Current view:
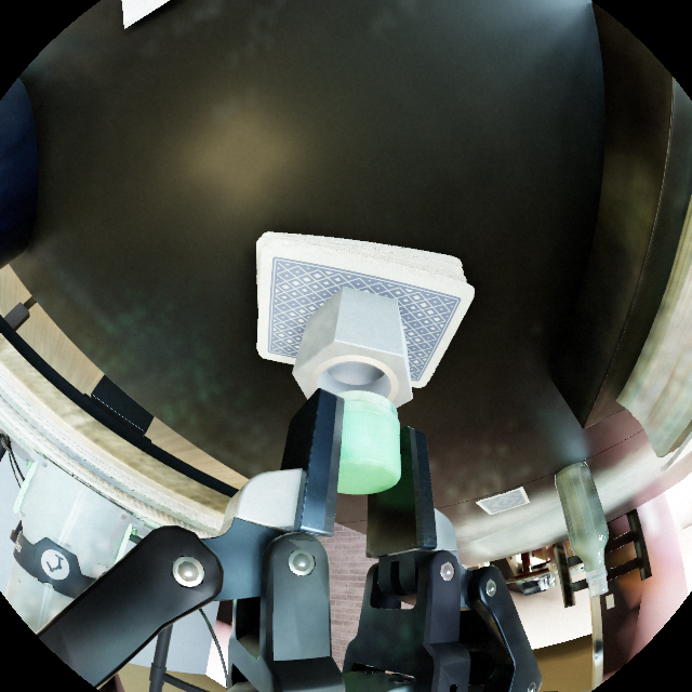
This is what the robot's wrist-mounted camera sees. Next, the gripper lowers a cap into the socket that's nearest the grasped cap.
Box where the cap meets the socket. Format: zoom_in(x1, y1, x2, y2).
zoom_in(260, 320, 470, 530)
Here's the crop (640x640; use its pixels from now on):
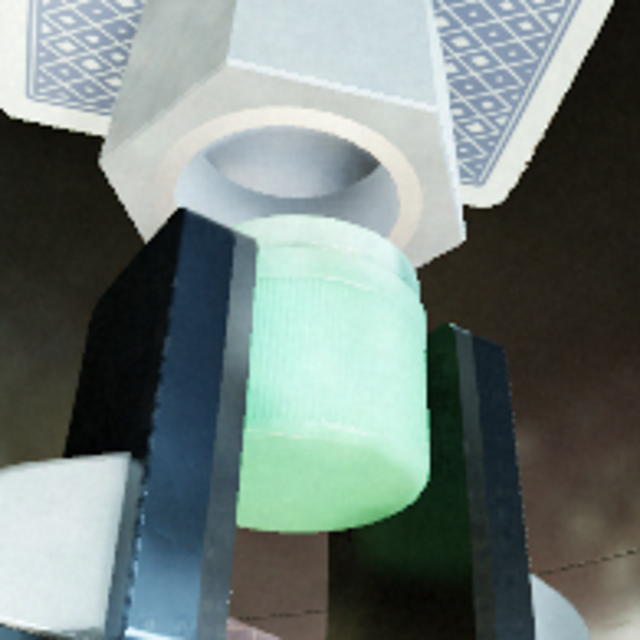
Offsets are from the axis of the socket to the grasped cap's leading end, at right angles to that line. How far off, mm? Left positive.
-1.9 mm
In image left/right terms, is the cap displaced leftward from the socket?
No
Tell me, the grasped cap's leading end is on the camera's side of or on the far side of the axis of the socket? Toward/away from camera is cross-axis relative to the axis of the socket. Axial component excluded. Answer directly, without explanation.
camera's side
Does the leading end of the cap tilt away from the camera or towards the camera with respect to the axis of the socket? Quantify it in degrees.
0°
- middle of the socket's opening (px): (287, 207)
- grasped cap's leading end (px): (298, 291)
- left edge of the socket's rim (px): (174, 199)
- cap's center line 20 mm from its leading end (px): (290, 465)
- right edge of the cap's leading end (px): (417, 296)
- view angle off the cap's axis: 54°
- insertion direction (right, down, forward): [0.07, -0.65, 0.76]
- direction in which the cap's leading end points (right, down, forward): [0.06, -0.65, 0.76]
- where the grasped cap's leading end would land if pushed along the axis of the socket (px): (304, 190)
